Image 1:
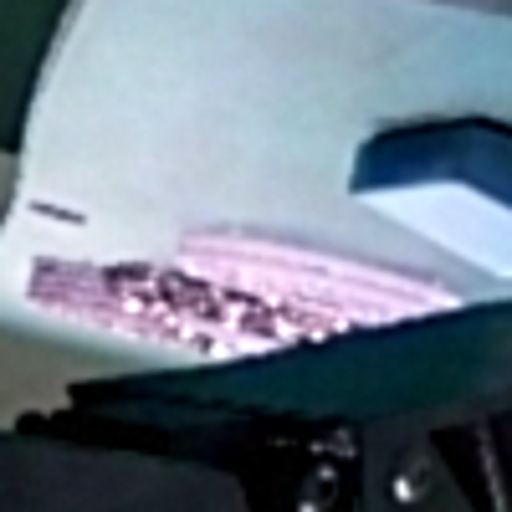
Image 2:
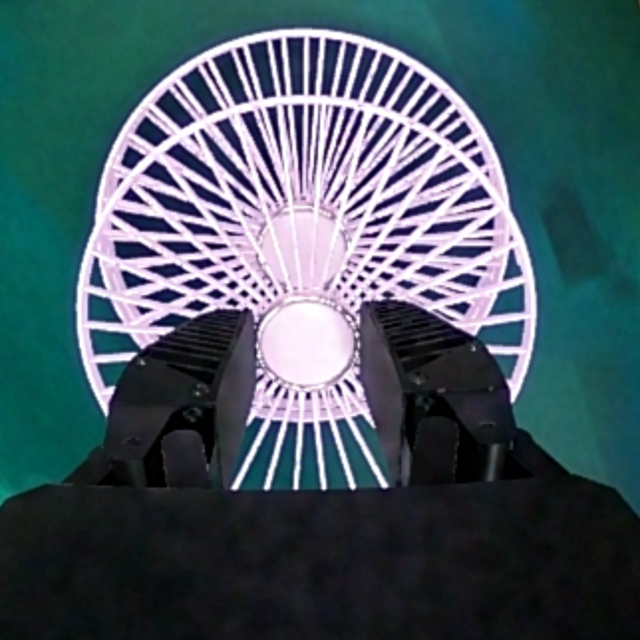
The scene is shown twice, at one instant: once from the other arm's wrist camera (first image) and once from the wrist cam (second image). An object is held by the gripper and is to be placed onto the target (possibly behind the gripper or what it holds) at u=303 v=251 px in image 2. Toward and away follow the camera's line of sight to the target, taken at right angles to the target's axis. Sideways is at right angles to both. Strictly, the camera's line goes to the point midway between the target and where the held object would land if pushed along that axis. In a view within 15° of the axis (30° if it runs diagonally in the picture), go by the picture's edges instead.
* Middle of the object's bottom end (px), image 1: x=328, y=349
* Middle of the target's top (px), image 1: x=313, y=306
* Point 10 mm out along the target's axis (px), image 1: x=309, y=327
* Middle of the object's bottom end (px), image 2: x=306, y=329
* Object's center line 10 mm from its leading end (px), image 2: x=307, y=342
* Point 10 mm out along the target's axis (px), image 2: x=303, y=262
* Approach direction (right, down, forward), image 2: [0.01, -0.43, 0.90]
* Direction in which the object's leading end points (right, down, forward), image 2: [0.02, -0.35, 0.94]
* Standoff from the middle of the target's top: 19 mm
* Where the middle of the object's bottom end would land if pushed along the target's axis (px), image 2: x=306, y=304
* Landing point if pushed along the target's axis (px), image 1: x=335, y=309
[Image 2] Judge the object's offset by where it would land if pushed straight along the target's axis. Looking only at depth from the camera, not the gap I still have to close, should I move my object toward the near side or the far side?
Toward the near side.
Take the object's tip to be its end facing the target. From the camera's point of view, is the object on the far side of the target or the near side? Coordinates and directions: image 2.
The far side
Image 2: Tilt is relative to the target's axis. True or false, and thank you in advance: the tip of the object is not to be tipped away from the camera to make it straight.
True
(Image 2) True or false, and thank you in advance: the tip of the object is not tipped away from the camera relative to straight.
False
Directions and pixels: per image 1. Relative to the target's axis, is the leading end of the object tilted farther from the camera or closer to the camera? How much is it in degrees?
4 degrees closer
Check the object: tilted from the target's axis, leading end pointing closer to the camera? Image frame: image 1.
Yes
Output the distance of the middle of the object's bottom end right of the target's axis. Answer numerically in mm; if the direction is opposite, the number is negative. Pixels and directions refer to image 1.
+11
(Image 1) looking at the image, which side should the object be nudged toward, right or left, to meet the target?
left
